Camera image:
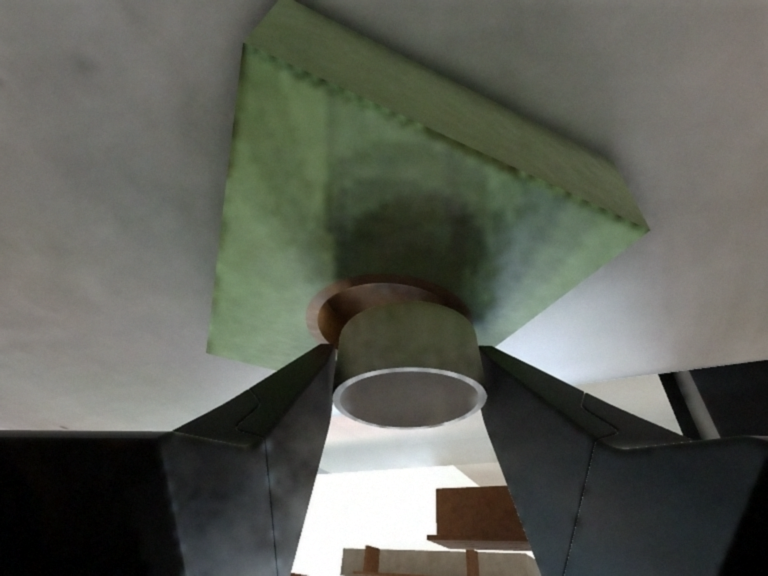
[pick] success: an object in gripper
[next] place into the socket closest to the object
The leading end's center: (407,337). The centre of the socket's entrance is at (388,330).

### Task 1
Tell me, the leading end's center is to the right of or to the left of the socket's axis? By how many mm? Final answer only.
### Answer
right, 5.4 mm
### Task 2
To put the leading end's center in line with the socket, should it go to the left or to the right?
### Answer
left
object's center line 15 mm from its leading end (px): (408,387)
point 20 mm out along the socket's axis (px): (383,396)
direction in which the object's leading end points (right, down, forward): [0.02, -0.78, 0.62]
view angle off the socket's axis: 57°
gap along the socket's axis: 2.0 mm
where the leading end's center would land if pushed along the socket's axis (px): (407,331)
